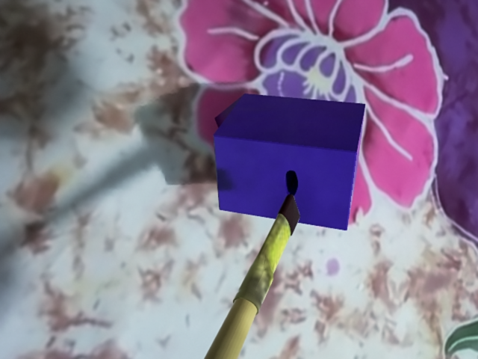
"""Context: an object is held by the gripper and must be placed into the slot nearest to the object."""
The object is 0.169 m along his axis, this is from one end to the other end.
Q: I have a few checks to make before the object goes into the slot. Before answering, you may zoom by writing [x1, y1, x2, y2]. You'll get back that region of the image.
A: [210, 130, 390, 310]
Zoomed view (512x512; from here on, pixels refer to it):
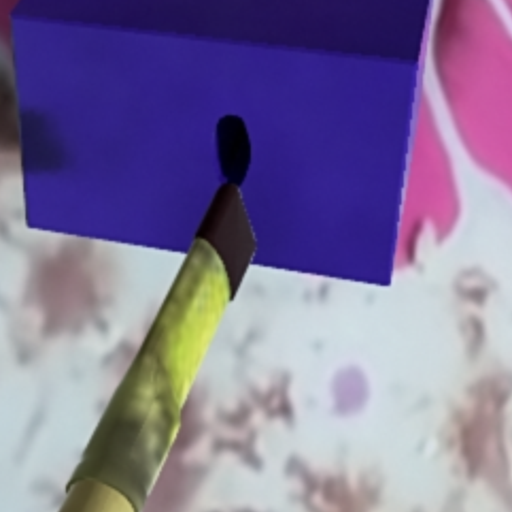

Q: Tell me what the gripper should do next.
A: Tilt the object's tail end 4° right and 7° towards the camera, pivoting on its leading end. Shift the object 3 mm left and 4 mm away from the camera. Then push it straight in.

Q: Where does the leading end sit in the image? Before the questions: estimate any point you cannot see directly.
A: [239, 213]

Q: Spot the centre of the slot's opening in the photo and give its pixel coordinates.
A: [230, 151]

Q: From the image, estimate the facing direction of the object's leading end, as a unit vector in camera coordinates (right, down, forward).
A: [0.39, -0.60, 0.70]

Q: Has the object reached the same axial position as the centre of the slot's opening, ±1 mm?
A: no

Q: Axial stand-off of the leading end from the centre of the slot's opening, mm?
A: 17 mm

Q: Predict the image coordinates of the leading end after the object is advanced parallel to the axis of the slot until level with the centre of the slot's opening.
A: [266, 134]

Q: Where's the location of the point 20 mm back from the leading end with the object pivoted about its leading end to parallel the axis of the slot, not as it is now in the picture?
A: [199, 328]
